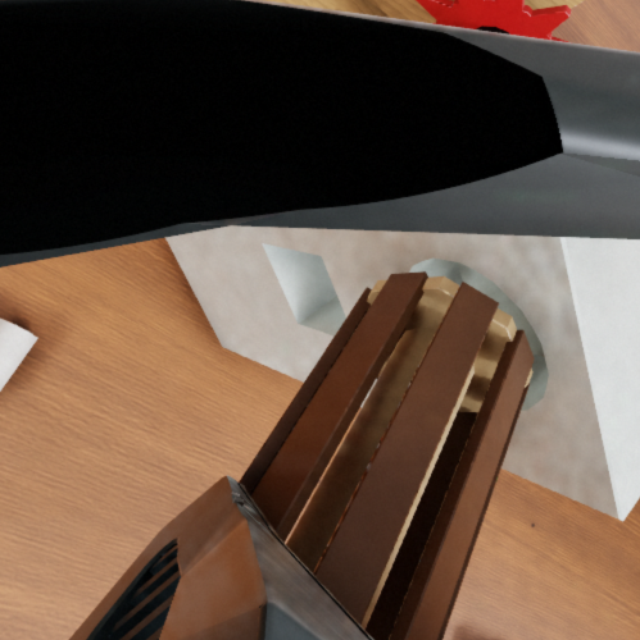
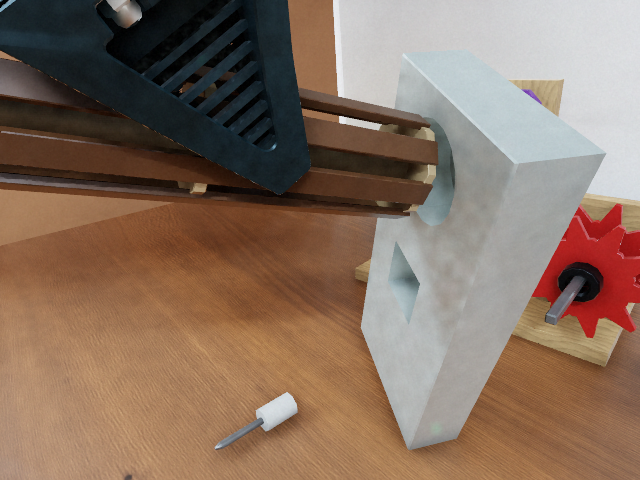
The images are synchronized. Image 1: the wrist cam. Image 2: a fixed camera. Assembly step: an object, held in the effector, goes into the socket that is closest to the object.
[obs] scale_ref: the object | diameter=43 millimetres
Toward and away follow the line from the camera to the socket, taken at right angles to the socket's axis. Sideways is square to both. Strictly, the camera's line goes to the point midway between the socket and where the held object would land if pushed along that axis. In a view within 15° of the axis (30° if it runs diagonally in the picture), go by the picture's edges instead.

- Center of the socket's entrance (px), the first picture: [470, 338]
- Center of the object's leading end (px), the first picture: [442, 344]
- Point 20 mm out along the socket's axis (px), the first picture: [415, 387]
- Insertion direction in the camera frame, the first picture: [0.64, -0.52, 0.56]
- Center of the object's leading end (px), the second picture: [401, 166]
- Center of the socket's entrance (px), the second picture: [427, 172]
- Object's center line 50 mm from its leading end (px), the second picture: [293, 150]
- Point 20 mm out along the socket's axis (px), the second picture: [382, 177]
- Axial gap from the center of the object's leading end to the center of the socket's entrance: 9.6 mm
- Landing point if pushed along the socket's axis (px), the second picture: [422, 164]
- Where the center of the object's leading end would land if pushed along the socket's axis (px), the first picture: [467, 321]

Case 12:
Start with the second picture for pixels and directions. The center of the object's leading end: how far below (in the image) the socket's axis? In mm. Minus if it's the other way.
-3.6

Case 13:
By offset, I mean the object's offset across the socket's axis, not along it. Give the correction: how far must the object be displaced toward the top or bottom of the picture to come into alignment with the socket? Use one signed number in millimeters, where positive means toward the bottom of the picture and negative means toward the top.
+3.6 mm

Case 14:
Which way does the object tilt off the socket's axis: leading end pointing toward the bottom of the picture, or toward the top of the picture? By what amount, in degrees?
Down, 11°

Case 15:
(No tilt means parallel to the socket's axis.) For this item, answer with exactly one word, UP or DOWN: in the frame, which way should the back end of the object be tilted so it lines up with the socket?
DOWN

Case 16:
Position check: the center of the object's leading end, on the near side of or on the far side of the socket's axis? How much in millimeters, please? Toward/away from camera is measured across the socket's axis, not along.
Far side, 3.6 mm

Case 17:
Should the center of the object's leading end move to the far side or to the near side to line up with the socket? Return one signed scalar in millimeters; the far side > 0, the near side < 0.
-3.6

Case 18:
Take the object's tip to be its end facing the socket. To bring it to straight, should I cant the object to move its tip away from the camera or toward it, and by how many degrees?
Tip toward the camera, 17°

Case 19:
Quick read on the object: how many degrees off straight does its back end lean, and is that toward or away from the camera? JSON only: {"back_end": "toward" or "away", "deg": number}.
{"back_end": "toward", "deg": 17}
